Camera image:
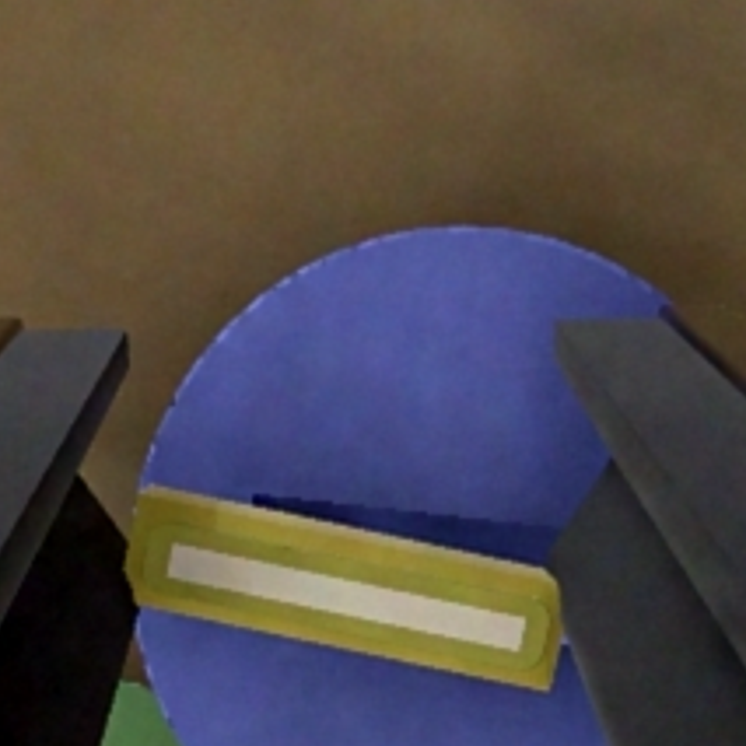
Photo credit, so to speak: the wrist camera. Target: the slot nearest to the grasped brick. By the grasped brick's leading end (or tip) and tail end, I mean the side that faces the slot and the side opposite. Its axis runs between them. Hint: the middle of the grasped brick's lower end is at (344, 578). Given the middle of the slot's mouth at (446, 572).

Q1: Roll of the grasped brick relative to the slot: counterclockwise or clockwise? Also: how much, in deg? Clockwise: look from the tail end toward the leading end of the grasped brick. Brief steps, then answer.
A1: Across its leading end, its midline runs from (141, 534) to (545, 621)
Matched to the slot, that would run from (138, 558) to (549, 598)
So it's rolled about 6° clockwise
So: 6° clockwise
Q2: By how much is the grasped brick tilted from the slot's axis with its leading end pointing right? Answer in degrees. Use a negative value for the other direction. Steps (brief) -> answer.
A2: Leading end at (344, 578)
10 mm back along its center line: (346, 594)
If it were straight, that would be at (312, 582)
The difference has a component of 32.9 px right
At about 13.52 px/mm, that's 32.9 / 13.52 = 2.4 mm
Its tail end leans asin(2.4 / 10) = 14° that way, so its leading end points left
So: -14
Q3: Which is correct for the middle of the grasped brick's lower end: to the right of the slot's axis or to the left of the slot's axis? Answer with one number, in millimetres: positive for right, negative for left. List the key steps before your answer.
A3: Leading end at (344, 578), slot at (446, 572)
Gap along the axis ≈ 5.6 mm
Pushed straight in, it lands at (360, 576)
Its miss has a component of 85.9 px left
Scale that way ≈ 12.26 px/mm
Offset = 85.9 / 12.26 = 7.0 mm
So: -7.0
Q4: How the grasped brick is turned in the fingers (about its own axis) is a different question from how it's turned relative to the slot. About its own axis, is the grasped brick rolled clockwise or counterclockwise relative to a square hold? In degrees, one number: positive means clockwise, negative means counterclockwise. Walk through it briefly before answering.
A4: Across its leading end, its midline runs from (141, 534) to (545, 621)
Square in the fingers, that would run from (137, 582) to (550, 574)
So it's rolled about 13° clockwise
So: +13
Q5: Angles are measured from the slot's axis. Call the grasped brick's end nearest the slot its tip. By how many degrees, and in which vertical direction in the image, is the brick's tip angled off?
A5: 5° up
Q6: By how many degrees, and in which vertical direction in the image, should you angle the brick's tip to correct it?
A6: 5° down
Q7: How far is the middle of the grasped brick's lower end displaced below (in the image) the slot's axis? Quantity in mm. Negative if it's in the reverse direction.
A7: +0.4
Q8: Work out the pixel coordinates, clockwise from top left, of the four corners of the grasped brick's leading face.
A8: (150, 484), (557, 572), (533, 669), (131, 584)
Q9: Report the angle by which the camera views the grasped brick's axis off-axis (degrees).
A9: 7
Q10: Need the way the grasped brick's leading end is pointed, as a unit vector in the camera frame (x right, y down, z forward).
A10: [-0.02, -0.21, 0.98]
